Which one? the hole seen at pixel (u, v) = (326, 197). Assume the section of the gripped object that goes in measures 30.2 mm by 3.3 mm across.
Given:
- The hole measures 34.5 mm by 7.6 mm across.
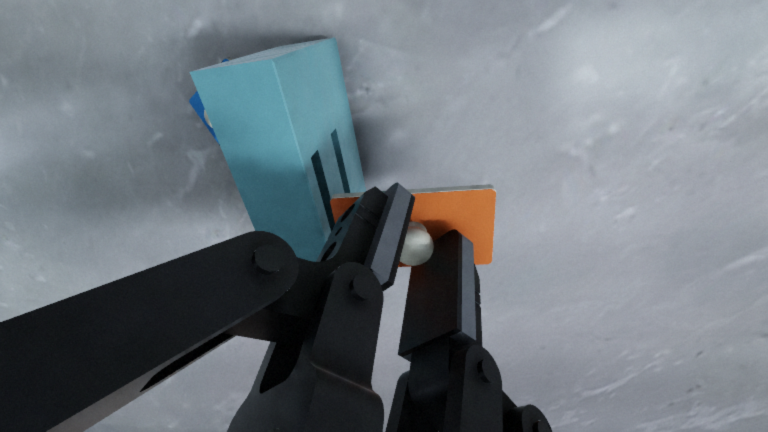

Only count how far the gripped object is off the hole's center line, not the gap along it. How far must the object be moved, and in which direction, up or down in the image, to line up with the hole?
13 mm up
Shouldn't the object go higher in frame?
Yes
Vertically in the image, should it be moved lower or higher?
Higher
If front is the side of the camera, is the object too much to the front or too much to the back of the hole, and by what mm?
Too much to the front, 3 mm.
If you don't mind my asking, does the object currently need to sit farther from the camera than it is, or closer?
farther
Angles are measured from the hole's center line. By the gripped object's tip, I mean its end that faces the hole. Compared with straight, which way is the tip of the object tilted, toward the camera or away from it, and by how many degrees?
Toward the camera, 4°
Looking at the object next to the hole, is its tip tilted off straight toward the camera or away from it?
Its tip is tilted off toward the camera.
